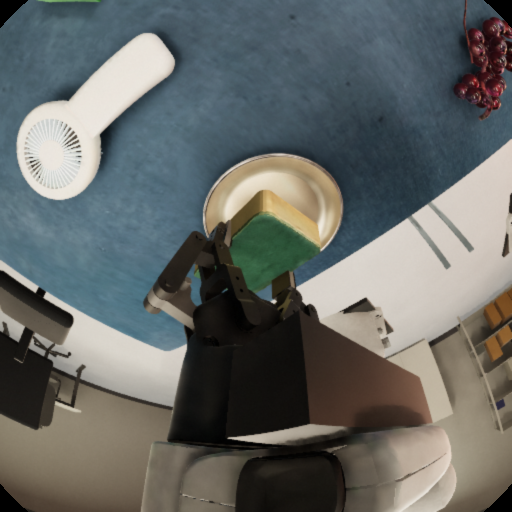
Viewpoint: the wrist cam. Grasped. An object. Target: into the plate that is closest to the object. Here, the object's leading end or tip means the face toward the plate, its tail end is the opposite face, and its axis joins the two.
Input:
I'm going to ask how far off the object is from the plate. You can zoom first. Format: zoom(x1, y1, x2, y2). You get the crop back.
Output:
zoom(90, 50, 400, 360)
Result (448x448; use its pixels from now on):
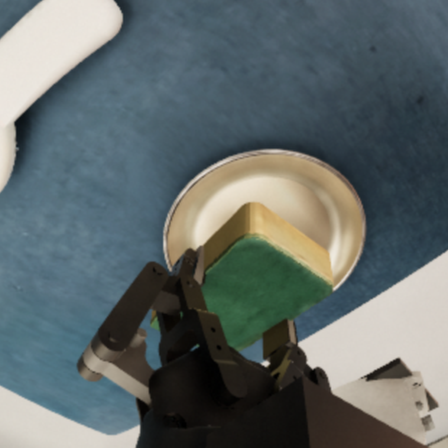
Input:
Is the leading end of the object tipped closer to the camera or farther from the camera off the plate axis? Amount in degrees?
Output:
7.0° closer
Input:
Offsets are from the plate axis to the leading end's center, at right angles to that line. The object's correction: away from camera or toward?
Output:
Toward the camera.
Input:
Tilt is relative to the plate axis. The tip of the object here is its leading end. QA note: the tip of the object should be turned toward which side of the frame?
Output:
Left
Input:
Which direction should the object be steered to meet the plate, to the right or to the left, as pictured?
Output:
It should be steered to the right.
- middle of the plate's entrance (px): (267, 249)
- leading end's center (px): (237, 275)
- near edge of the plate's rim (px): (256, 155)
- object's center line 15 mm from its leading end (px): (237, 292)
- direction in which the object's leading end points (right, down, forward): [0.02, -0.79, 0.62]
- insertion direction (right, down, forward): [-0.07, -0.69, 0.72]
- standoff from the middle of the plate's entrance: 12.7 mm
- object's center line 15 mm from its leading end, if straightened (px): (239, 290)
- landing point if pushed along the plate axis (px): (236, 263)
